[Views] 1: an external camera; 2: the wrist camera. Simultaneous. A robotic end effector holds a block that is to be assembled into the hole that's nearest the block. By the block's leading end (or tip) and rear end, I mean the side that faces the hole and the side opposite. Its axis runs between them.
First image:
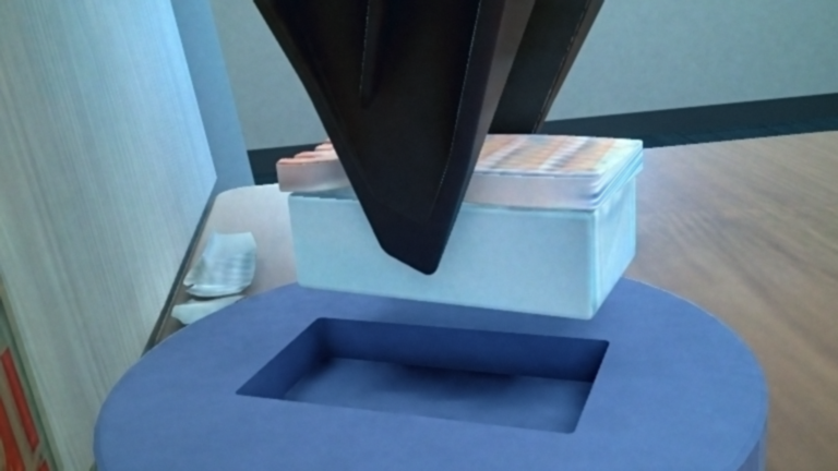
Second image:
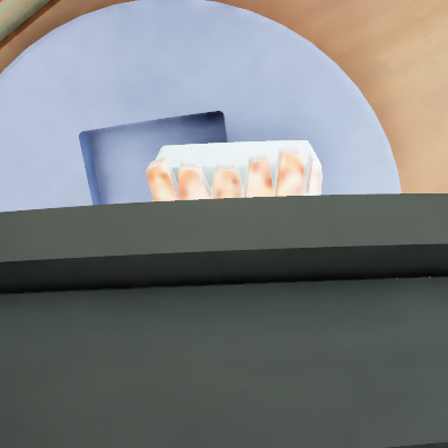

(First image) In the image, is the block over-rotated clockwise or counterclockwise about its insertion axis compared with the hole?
clockwise
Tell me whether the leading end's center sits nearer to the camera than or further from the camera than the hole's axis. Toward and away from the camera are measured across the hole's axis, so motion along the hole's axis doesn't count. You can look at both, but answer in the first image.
further
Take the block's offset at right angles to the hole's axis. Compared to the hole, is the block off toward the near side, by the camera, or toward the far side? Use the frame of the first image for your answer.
Toward the far side, 16.8 mm.
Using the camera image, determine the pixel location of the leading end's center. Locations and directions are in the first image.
[467, 273]
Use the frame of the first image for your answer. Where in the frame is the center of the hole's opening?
[426, 366]
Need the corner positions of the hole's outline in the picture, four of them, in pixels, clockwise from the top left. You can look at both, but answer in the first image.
[232, 394], [318, 317], [610, 340], [573, 434]
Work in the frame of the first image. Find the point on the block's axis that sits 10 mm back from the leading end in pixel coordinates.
[464, 231]
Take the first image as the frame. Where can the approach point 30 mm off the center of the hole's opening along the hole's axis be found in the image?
[415, 232]
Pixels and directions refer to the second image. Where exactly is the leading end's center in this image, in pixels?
[239, 265]
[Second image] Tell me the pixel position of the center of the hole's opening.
[169, 241]
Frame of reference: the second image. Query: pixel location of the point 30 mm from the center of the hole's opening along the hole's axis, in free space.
[159, 288]
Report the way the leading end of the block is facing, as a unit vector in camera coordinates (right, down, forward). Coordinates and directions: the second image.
[-0.04, -0.46, 0.89]
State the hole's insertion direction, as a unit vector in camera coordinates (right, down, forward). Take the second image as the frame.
[-0.04, -0.46, 0.89]
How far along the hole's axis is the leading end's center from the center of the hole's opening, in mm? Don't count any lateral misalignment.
14.1 mm
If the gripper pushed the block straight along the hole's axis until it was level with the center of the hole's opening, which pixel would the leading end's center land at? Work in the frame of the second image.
[238, 245]
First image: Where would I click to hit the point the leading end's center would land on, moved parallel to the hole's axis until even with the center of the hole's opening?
[471, 330]
